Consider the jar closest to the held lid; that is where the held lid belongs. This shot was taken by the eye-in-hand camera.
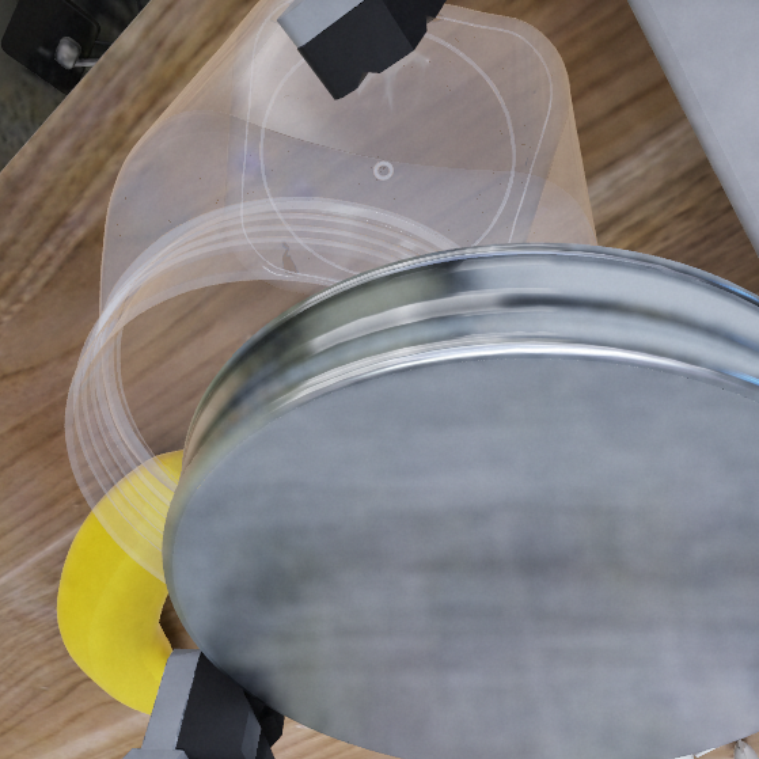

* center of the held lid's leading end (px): (502, 522)
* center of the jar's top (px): (297, 487)
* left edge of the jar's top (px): (63, 452)
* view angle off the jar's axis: 44.7°
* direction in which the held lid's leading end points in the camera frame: [0.12, -0.70, 0.71]
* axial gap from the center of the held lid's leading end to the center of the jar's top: 15.3 mm
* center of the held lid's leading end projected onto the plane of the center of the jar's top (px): (502, 445)
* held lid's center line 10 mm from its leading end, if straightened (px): (502, 581)

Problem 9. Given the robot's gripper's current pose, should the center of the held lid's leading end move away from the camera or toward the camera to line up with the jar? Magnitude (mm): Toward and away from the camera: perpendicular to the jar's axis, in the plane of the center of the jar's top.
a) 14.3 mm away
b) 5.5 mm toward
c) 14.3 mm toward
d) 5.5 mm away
a

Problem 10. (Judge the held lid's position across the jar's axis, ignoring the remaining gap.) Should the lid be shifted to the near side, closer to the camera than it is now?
No

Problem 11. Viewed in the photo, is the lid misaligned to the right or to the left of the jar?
Right

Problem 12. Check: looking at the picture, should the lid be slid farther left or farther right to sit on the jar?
Farther left

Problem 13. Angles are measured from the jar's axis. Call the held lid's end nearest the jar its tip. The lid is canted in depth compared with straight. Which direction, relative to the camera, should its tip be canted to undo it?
Away from the camera

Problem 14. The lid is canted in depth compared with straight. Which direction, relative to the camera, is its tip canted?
Toward the camera

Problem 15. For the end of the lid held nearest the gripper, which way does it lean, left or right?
right
